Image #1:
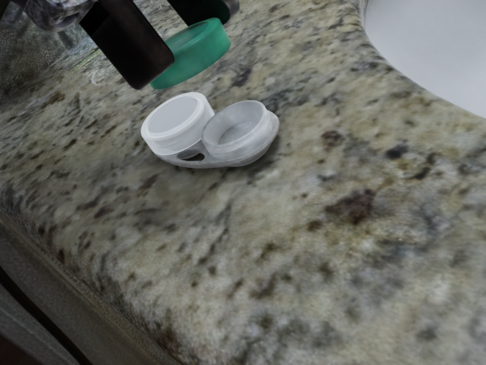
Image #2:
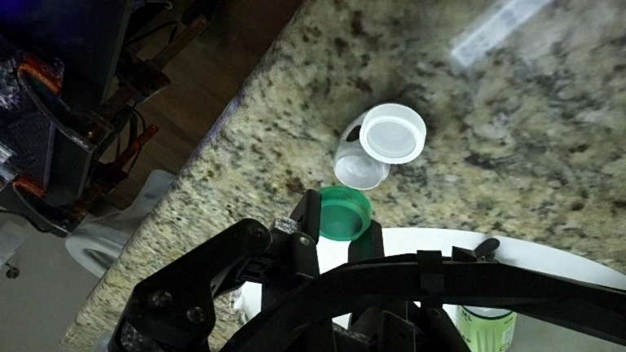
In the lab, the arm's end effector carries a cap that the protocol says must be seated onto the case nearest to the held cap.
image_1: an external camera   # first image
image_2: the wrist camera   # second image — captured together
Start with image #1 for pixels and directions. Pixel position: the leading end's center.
[191, 64]

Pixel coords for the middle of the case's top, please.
[232, 122]

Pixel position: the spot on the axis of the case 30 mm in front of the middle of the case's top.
[194, 53]

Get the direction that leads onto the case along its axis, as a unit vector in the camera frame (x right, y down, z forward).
[0.41, 0.70, 0.59]

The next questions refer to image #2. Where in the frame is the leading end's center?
[340, 208]

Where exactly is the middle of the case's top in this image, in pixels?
[357, 172]

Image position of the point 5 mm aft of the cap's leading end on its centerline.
[339, 215]

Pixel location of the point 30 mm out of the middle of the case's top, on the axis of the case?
[343, 215]

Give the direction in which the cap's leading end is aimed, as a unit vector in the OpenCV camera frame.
[0.17, -0.67, 0.72]

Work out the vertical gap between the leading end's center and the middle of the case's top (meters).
0.0277

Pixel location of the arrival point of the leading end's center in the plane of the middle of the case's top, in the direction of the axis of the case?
[353, 169]

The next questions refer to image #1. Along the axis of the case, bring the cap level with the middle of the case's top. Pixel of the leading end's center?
[226, 127]

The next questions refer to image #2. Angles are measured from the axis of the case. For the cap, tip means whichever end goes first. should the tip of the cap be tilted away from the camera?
no

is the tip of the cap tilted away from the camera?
yes

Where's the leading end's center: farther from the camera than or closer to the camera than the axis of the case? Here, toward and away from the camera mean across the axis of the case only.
Closer

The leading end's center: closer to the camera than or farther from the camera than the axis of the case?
Closer

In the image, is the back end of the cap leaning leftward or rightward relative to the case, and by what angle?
Rightward, 7°

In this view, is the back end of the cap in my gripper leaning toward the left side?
No
